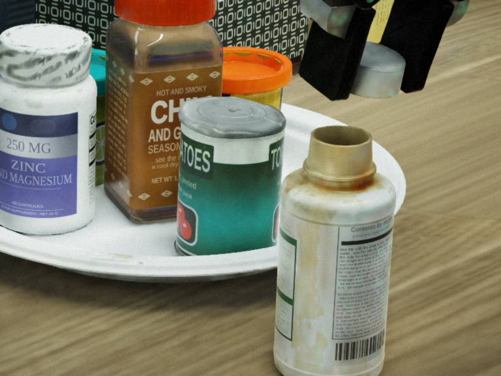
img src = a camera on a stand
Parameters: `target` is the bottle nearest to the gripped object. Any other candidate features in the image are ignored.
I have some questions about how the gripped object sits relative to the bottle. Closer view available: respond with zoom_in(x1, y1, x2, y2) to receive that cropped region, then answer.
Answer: zoom_in(250, 30, 430, 210)
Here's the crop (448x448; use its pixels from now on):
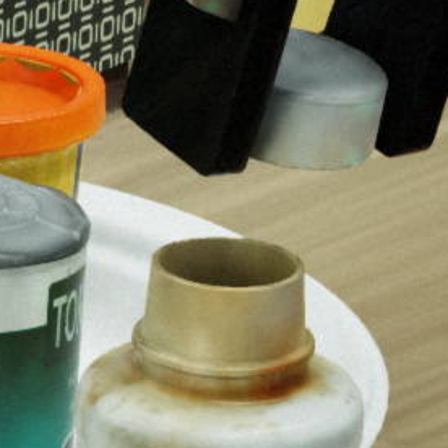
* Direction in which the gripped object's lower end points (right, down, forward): [-0.20, 0.87, 0.44]
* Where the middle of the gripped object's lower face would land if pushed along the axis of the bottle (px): (270, 249)

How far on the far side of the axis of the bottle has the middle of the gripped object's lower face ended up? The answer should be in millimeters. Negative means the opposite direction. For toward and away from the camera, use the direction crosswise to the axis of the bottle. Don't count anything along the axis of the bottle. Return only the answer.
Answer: 6.4
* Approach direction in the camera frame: [-0.04, 0.92, 0.38]
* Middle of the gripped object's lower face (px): (278, 131)

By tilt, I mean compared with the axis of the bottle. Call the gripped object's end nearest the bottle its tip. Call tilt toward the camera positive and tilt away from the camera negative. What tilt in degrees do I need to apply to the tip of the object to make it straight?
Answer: +4°

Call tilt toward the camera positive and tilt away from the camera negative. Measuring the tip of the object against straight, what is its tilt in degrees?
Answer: -4°
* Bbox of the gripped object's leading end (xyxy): [184, 89, 372, 174]
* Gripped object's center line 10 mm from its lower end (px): (294, 68)
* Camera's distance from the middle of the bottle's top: 63.8 cm
